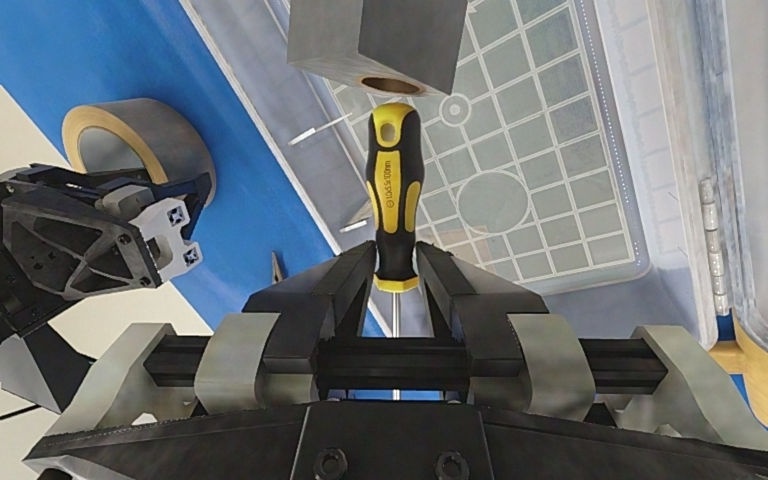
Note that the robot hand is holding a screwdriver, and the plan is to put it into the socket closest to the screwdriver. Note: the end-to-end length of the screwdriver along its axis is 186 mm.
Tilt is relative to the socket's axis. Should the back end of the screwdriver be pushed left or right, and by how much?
Left, 8.9°
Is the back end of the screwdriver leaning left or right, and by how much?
Right, 8.9°
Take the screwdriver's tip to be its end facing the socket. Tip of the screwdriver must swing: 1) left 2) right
2
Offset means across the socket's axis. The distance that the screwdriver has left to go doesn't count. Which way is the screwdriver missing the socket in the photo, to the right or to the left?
It's missing it to the right.
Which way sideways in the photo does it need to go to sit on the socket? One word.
left
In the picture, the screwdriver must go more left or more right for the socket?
More left
